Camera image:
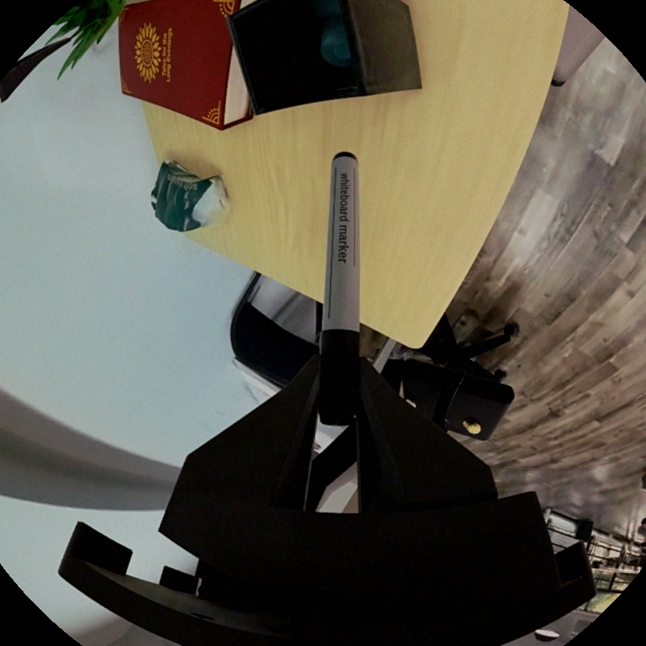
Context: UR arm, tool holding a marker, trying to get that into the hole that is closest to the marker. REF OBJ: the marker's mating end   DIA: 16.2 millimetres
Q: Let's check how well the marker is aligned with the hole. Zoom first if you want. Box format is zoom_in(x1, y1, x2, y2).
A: zoom_in(180, 0, 530, 350)
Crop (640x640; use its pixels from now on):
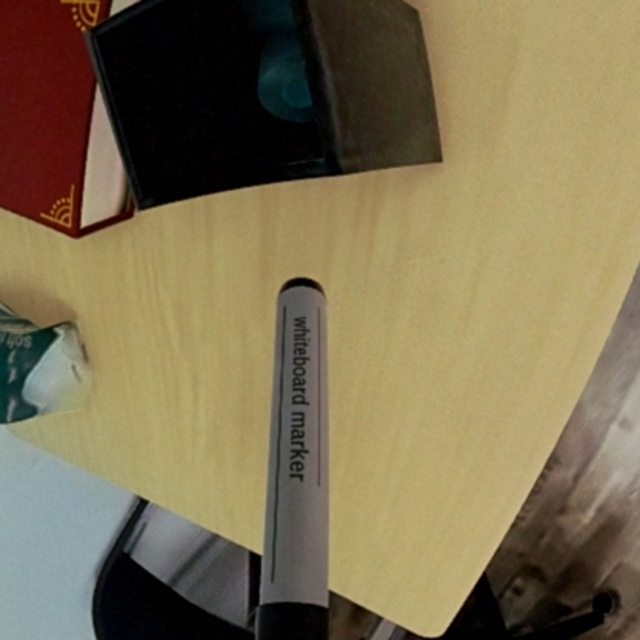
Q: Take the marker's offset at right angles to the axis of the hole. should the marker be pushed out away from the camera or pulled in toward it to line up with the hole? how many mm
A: pushed out away from the camera, 3.7 mm
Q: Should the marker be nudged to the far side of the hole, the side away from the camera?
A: Yes
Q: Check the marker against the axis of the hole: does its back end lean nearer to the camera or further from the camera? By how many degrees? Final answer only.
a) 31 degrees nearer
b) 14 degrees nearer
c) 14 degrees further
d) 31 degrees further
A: b
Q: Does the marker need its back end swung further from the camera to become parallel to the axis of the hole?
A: Yes
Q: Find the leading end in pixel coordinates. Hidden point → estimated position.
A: [302, 291]
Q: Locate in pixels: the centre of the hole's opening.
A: [301, 93]
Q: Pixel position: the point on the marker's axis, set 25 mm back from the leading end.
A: [301, 346]
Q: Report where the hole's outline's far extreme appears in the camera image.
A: [301, 107]
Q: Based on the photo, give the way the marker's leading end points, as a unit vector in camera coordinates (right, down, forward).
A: [0.05, -0.97, 0.23]
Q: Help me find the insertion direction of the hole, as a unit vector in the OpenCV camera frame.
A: [0.03, -1.00, -0.01]
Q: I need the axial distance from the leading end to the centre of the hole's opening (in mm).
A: 121.7
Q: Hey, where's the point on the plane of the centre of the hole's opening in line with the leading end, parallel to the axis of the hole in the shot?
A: [300, 87]
